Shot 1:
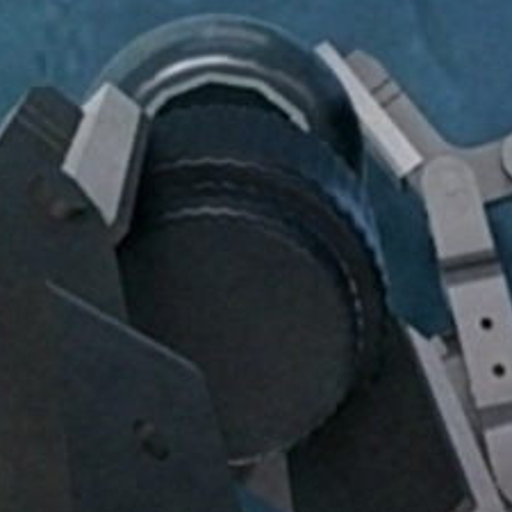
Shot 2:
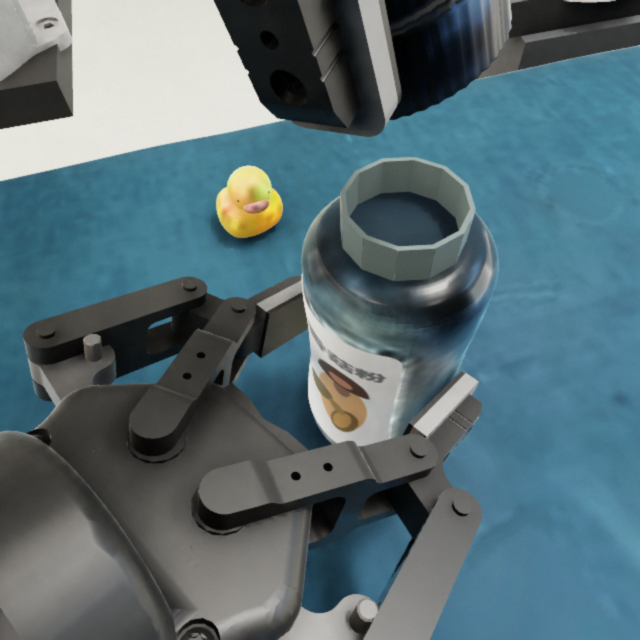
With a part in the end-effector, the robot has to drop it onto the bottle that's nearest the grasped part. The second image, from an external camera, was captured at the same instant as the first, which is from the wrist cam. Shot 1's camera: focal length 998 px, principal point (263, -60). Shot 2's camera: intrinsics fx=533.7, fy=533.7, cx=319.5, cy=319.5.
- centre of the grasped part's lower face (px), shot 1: (221, 249)
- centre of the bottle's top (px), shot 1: (219, 176)
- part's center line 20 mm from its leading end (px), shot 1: (210, 341)
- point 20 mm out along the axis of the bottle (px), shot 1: (220, 189)
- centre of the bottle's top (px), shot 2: (406, 199)
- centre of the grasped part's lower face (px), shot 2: (403, 53)
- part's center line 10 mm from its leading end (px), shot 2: (389, 4)
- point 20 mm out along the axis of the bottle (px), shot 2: (416, 136)
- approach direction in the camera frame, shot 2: [0.03, 0.56, 0.83]
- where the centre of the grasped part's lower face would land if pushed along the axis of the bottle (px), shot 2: (387, 203)
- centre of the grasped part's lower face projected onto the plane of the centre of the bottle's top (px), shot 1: (219, 207)
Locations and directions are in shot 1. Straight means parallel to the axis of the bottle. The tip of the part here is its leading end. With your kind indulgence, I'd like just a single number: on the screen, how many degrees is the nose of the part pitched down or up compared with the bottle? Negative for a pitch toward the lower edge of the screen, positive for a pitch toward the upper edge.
+20°
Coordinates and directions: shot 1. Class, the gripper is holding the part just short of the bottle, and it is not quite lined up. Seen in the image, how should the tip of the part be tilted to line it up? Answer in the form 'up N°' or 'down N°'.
down 20°
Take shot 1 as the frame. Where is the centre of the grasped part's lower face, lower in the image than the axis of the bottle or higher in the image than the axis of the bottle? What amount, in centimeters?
lower, 0.5 cm
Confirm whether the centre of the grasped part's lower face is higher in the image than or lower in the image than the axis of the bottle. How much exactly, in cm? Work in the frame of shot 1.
lower, 0.5 cm
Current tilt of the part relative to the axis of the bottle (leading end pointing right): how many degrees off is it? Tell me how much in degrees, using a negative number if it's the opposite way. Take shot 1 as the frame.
4
